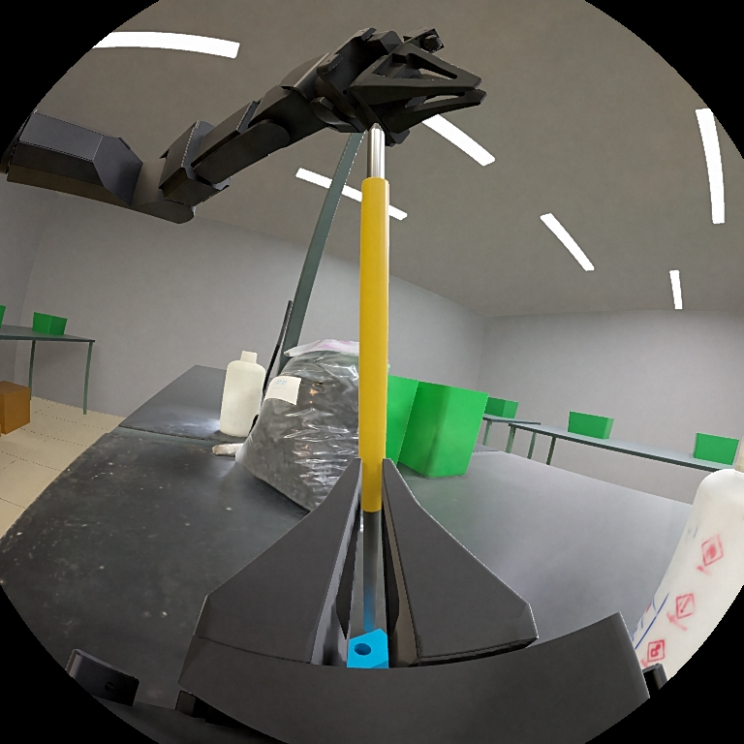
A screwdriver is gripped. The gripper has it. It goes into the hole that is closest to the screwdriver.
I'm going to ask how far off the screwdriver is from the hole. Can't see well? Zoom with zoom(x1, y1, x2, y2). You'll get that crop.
zoom(310, 580, 410, 680)
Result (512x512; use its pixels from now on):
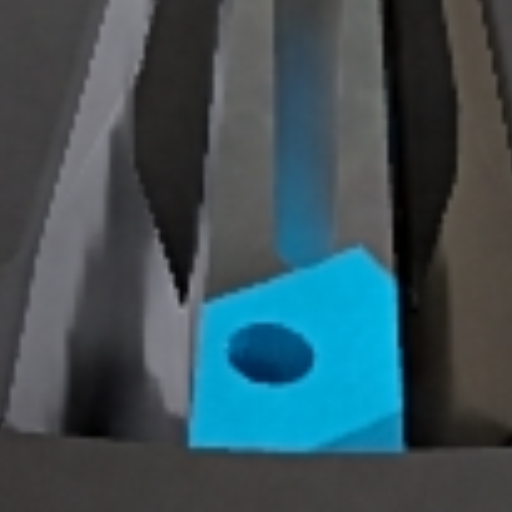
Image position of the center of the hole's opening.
(270, 353)
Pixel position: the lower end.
(305, 248)
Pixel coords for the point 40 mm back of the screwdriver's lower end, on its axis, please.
(308, 44)
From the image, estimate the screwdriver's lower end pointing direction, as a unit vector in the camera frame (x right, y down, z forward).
[-0.01, 0.99, 0.13]
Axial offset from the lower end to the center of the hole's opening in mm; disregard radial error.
20.6 mm
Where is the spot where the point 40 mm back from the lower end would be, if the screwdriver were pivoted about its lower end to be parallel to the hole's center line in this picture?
(375, 9)
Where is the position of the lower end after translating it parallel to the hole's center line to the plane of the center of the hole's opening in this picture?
(274, 345)
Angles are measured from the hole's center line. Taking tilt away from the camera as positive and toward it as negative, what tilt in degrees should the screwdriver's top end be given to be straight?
+10°
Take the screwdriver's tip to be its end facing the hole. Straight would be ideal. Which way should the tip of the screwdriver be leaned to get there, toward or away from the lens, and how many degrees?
Toward the lens, 10°
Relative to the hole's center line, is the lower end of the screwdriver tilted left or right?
Right
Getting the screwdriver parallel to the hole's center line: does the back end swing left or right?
Right
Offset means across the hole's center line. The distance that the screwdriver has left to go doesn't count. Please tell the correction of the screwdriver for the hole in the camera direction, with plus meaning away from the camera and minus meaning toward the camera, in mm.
-1.6 mm
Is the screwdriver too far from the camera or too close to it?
Too far from the camera, by 1.6 mm.
